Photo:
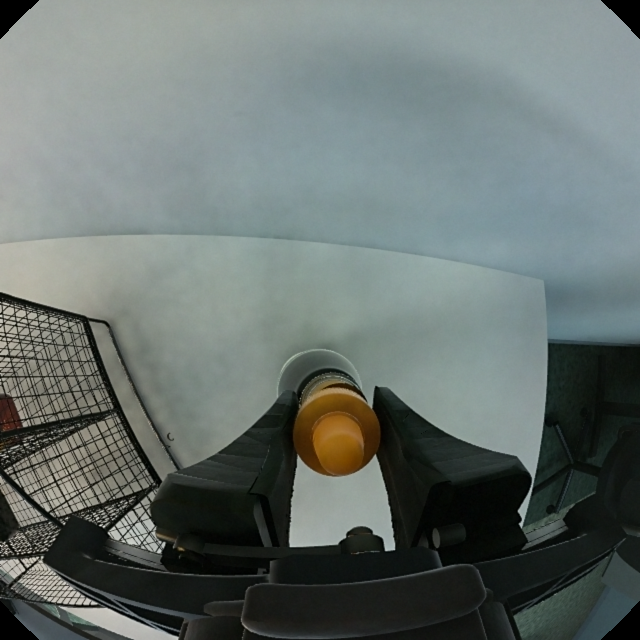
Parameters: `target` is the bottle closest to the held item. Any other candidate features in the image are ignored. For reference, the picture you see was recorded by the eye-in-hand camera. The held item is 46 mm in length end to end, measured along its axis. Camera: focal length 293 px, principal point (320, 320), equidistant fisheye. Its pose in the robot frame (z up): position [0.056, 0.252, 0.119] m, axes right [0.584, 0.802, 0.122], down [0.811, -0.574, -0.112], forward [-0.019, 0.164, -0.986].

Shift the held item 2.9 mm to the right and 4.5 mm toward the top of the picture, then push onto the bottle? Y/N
No. Tilt the held item's rear end 7.3° to the right and 3.5° toward the bottom of the picture, pivoting on its leading end. Then make that move, and slide it straight on.
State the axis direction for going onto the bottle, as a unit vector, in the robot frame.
[0.00, 0.00, -1.00]
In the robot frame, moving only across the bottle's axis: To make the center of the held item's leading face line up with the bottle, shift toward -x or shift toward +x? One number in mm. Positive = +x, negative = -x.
-1.9
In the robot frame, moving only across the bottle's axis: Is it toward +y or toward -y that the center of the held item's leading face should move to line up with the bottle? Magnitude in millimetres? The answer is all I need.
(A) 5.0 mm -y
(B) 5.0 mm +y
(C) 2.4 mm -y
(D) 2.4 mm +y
B
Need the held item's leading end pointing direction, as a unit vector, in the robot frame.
[0.12, 0.07, -0.99]
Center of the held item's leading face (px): (335, 426)
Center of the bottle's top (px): (339, 412)
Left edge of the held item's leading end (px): (295, 426)
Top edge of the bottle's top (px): (339, 382)
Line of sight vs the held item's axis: 11.2°
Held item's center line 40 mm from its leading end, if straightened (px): (360, 461)
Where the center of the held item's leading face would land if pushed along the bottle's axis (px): (332, 423)
